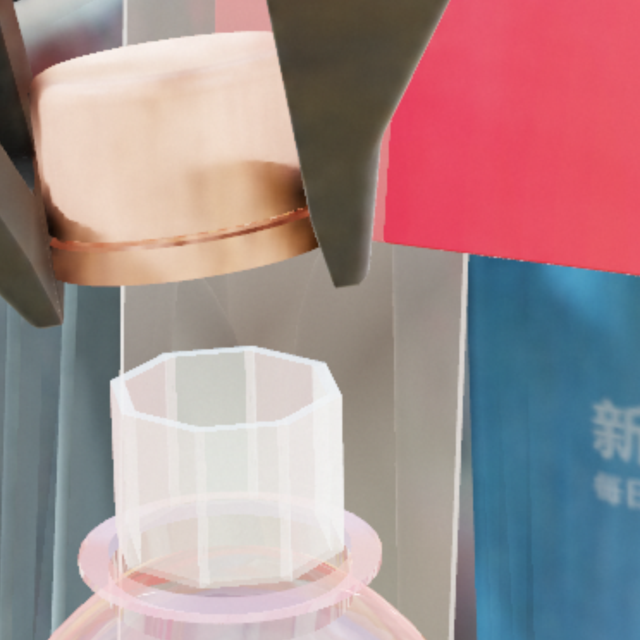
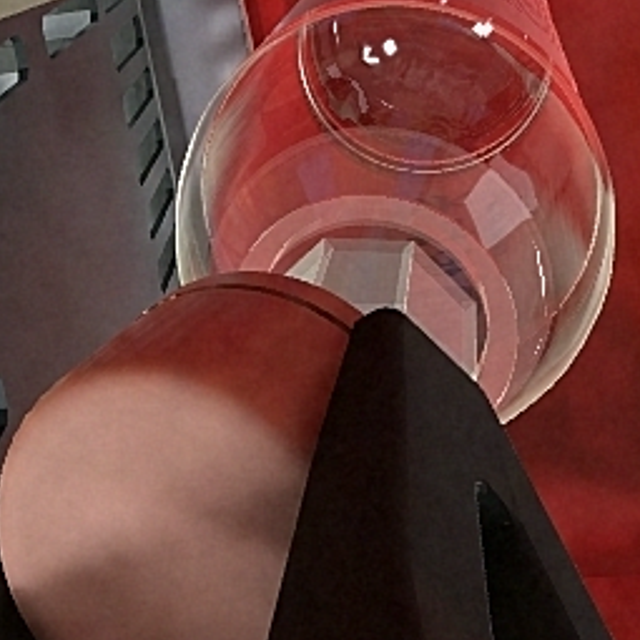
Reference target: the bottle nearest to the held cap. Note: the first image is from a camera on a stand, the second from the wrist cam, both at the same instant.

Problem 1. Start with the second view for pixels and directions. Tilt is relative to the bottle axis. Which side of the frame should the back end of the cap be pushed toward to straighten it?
Right
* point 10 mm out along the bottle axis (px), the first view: [222, 296]
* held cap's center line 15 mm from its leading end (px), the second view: [196, 525]

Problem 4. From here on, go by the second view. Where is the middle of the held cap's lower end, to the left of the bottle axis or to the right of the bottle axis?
left

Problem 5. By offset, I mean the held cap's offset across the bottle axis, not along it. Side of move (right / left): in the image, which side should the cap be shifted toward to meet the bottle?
Right
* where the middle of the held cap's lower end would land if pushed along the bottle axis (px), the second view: [287, 374]
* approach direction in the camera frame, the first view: [0.04, 0.93, 0.37]
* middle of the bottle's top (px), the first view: [225, 388]
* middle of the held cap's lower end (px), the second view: [266, 439]

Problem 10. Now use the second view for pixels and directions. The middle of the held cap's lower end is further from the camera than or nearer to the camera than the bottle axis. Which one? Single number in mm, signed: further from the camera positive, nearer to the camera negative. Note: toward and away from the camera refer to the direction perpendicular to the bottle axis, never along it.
-2.2
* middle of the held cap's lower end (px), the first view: [194, 251]
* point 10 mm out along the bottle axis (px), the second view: [343, 469]

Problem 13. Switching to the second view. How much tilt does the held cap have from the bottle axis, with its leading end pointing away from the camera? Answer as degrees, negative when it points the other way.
1
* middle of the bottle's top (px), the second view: [353, 414]
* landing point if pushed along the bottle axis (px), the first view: [198, 365]

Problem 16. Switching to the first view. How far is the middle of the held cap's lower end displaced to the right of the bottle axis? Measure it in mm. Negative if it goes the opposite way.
-2.7

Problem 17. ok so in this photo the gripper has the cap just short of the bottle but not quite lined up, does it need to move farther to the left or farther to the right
farther to the right
